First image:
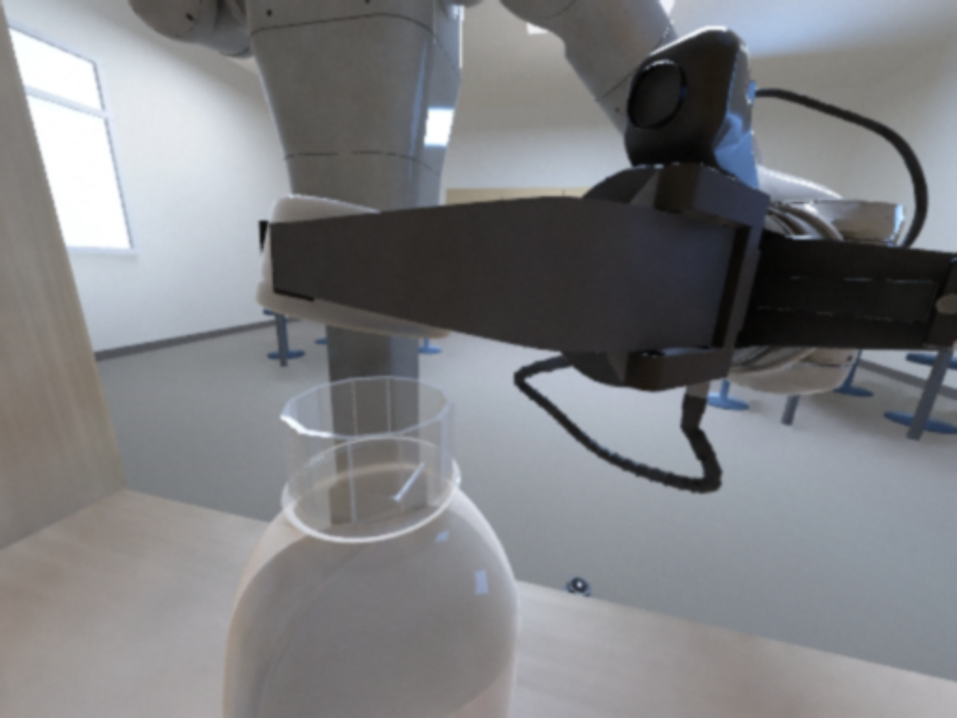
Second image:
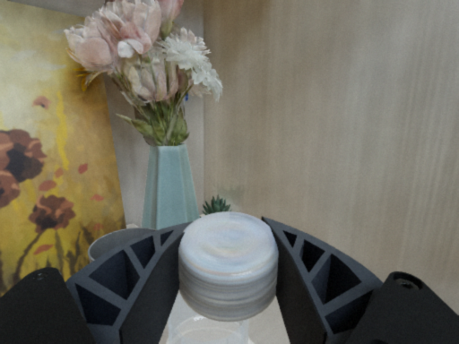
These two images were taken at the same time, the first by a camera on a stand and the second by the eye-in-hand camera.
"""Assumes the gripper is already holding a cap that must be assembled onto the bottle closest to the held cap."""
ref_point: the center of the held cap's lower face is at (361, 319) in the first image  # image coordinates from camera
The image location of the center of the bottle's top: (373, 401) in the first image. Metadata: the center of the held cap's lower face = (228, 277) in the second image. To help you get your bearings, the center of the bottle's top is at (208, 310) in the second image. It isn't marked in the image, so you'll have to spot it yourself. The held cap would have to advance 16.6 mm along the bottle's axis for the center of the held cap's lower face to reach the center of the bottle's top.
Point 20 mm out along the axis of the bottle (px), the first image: (369, 309)
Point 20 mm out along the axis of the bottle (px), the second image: (208, 269)
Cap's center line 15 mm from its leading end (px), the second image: (228, 249)
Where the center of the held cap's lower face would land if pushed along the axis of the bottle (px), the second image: (227, 311)
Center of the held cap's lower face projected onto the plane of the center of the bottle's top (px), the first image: (364, 388)

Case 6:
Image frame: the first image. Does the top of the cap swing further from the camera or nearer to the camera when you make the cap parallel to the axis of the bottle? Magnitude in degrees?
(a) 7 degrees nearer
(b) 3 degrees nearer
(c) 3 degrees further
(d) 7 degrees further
b

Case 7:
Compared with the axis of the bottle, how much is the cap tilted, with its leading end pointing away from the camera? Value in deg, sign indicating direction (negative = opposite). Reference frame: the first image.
-3

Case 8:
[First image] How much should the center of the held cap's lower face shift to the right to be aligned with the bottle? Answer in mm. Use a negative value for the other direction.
1.7

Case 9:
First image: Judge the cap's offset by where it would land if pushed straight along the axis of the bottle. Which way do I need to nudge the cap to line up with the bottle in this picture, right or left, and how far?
Right, 1.7 mm

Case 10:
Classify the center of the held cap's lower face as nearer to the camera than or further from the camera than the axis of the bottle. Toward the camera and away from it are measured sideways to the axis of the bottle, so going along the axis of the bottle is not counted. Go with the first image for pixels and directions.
Further

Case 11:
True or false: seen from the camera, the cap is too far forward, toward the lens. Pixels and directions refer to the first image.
False
